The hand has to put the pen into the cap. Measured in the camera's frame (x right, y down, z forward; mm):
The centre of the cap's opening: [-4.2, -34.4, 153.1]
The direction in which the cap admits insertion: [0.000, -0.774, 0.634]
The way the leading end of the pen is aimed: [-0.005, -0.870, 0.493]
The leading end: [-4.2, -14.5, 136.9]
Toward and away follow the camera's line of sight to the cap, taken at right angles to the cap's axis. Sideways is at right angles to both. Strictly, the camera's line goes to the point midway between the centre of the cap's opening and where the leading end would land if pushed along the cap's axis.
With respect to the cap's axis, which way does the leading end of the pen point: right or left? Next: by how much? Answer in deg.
1 degree left
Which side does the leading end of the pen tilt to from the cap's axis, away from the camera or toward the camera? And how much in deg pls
10 degrees toward
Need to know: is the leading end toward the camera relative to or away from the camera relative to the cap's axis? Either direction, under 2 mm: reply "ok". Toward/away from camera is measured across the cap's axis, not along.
ok
